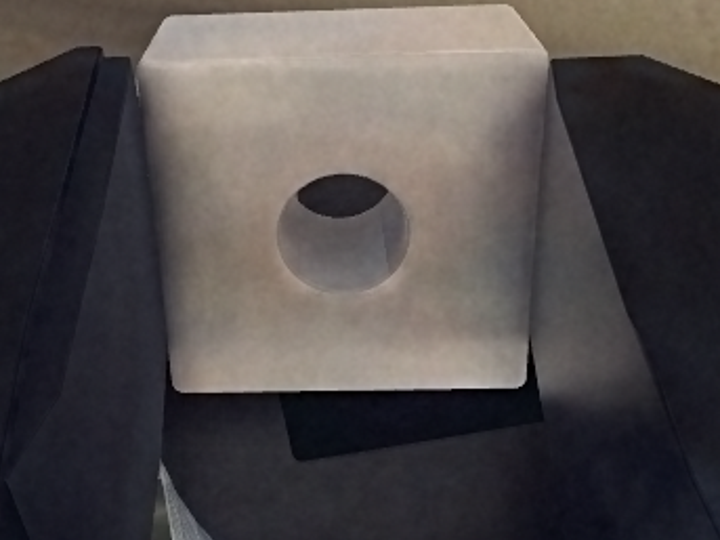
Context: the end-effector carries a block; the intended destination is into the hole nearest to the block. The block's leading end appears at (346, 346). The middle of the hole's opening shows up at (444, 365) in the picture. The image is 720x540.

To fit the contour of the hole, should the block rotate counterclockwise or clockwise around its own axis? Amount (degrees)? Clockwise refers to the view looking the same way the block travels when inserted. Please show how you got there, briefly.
Across its leading end, its midline runs from (182, 348) to (511, 343)
Matched to the hole, that would run from (181, 365) to (503, 327)
So it's rolled about 11° clockwise
=> 11° counterclockwise
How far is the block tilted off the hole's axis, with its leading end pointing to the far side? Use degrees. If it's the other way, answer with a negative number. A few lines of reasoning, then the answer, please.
If it were straight, the block would be seen about 45° from end-on
It's seen about 59° from end-on
Its back end leans 59 - 45 = 14° to the far side, so its leading end points to the near side
=> -14
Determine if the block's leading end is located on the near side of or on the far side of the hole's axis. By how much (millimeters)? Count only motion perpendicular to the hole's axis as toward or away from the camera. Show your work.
Leading end at (346, 346), hole at (444, 365)
Gap along the axis ≈ 4.3 mm
Pushed straight in, it lands at (346, 380)
Its miss has a component of 20.0 px to the near side
Scale that way ≈ 7.82 px/mm
Offset = 20.0 / 7.82 = 2.6 mm
=> 2.6 mm to the near side
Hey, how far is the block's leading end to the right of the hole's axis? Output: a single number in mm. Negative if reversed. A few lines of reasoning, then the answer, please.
Leading end at (346, 346), hole at (444, 365)
Gap along the axis ≈ 4.3 mm
Pushed straight in, it lands at (346, 380)
Its miss has a component of 97.4 px left
Scale that way ≈ 10.79 px/mm
Offset = 97.4 / 10.79 = 9.0 mm
=> -9.0
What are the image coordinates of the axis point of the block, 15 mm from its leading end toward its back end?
(344, 193)
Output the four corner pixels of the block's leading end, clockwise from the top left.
(191, 307), (497, 302), (527, 391), (171, 396)
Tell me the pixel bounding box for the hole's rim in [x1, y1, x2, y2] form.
[264, 284, 642, 462]
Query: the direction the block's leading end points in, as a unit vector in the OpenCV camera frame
[0.03, 0.92, 0.38]
